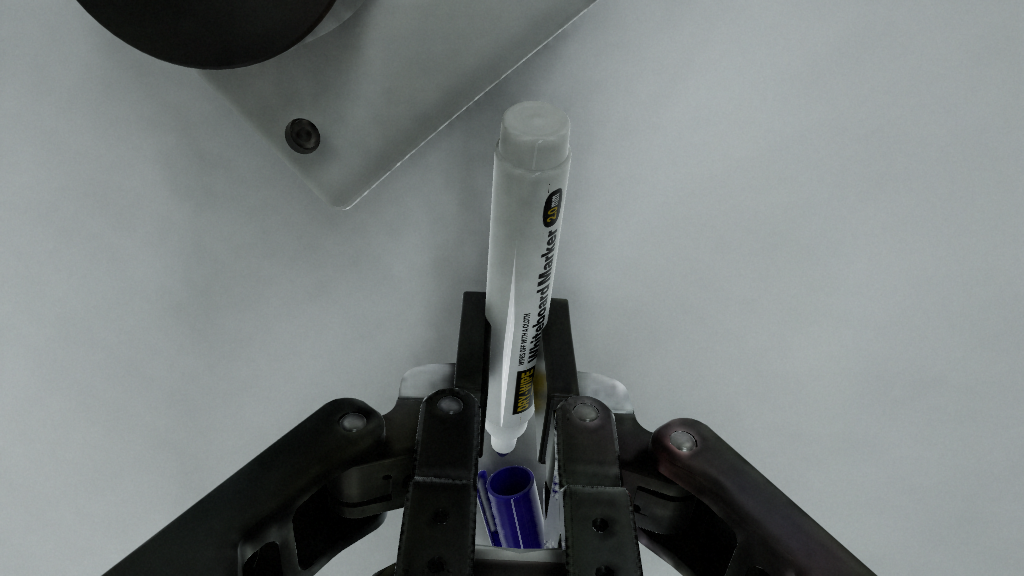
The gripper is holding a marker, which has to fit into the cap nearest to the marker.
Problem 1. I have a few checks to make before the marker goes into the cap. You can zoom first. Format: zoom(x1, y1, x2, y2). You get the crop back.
zoom(430, 360, 590, 520)
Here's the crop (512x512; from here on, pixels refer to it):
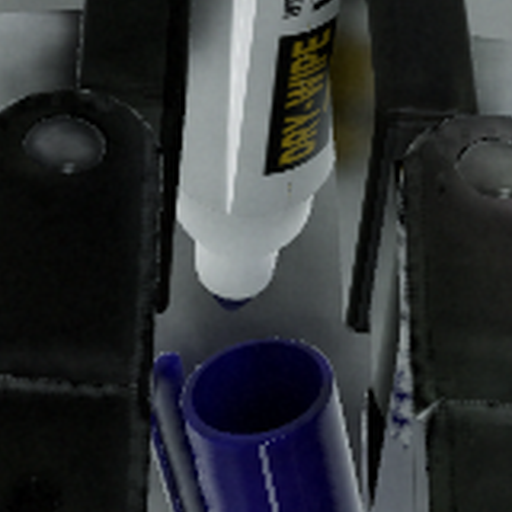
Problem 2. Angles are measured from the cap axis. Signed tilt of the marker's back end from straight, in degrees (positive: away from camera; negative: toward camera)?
-24°
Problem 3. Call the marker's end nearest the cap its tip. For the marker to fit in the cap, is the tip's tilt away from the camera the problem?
Yes
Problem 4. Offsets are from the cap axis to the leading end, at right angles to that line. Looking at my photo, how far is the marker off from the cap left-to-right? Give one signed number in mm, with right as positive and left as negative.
-1 mm
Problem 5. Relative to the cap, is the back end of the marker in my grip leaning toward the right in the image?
Yes
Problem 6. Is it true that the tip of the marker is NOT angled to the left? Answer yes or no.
no
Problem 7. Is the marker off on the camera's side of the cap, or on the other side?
the camera's side
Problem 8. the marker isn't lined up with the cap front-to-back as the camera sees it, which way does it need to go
back, away from the camera
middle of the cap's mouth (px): (256, 387)
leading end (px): (230, 305)
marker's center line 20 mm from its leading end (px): (242, 192)
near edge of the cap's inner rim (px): (267, 432)
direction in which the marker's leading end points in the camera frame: [-0.06, 0.67, 0.74]
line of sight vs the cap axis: 50°
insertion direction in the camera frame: [0.18, 0.88, 0.43]
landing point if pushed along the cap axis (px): (255, 408)
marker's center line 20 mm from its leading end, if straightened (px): (190, 133)
